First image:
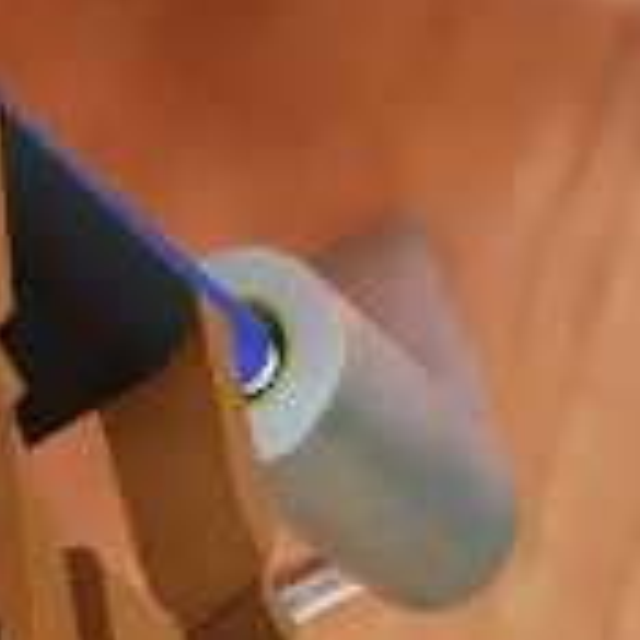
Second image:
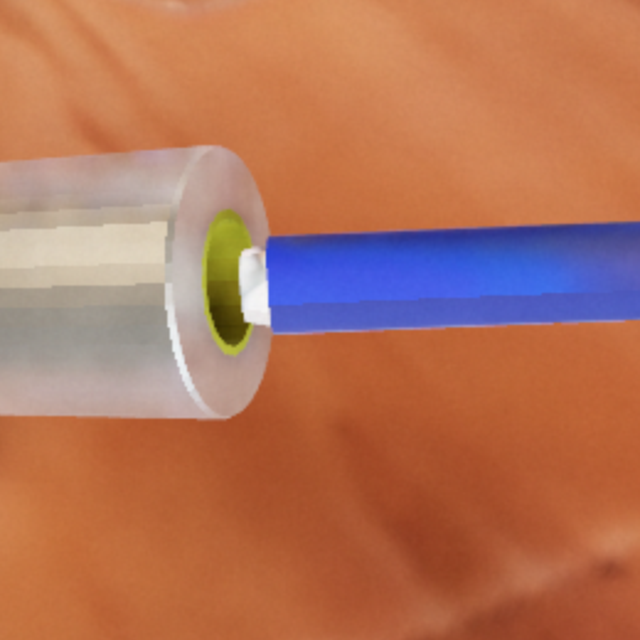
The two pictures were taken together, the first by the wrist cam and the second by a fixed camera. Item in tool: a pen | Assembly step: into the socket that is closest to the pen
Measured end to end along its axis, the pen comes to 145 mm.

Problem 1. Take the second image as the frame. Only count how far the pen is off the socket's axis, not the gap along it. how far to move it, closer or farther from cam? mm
farther, 5.5 mm
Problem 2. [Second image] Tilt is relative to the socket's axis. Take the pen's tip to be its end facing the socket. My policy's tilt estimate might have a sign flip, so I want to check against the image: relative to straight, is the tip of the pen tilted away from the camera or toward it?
The tip is tilted toward the camera.
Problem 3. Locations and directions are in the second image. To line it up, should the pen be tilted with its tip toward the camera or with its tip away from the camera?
Tilt it 14° with its tip away from the camera.
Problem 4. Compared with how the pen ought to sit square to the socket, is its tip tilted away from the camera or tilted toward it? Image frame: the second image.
Toward it
